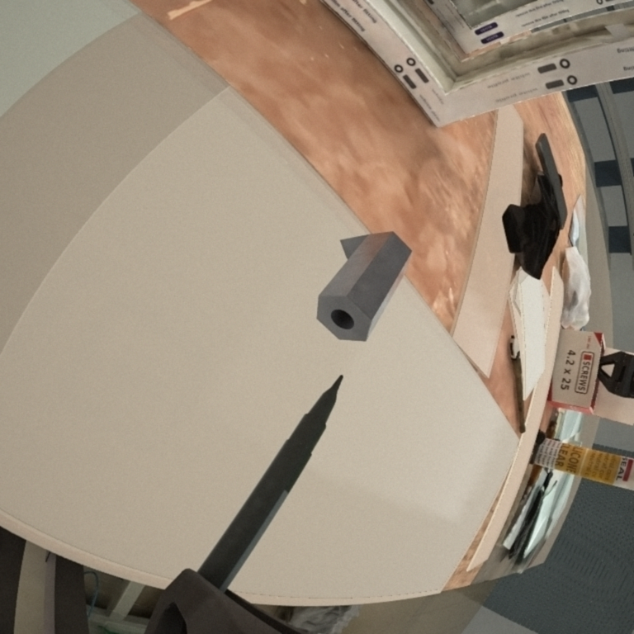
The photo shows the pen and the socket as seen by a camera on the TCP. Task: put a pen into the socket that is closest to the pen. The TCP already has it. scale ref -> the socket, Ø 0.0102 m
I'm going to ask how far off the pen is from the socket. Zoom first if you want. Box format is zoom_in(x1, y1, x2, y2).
zoom_in(220, 250, 430, 460)
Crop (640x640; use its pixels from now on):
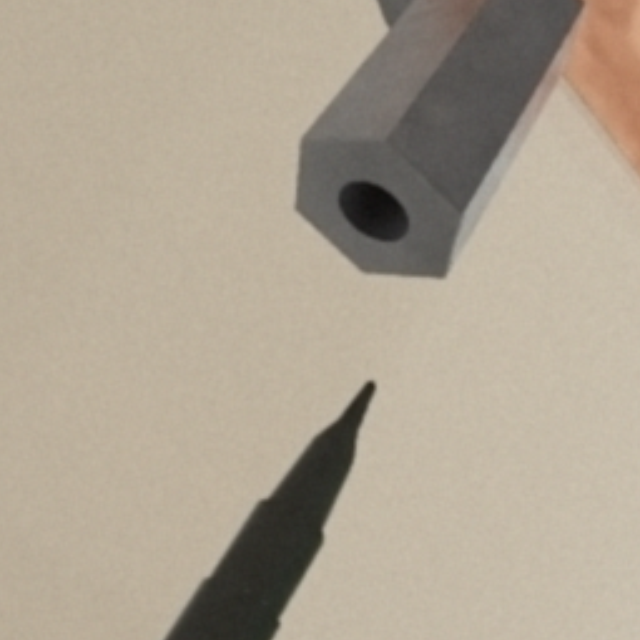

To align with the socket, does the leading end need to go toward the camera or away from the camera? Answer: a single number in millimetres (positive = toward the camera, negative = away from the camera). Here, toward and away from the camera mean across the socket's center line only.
+9.4

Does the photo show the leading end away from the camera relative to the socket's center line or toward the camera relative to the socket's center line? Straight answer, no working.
away

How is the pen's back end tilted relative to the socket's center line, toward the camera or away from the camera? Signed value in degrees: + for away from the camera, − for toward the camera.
-2

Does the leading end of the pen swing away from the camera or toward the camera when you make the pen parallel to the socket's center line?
toward

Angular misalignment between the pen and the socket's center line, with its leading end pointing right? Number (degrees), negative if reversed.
-1

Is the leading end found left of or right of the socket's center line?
right
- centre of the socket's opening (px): (373,211)
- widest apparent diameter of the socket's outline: 80 px
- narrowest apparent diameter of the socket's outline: 50 px
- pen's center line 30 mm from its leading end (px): (259,572)
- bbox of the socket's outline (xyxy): [337, 180, 409, 242]
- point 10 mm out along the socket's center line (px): (336,264)
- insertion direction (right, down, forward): [0.49, -0.64, 0.59]
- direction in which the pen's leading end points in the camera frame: [0.47, -0.62, 0.63]
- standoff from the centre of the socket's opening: 15.1 mm
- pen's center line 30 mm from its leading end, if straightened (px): (253,572)
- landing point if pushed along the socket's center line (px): (424,297)
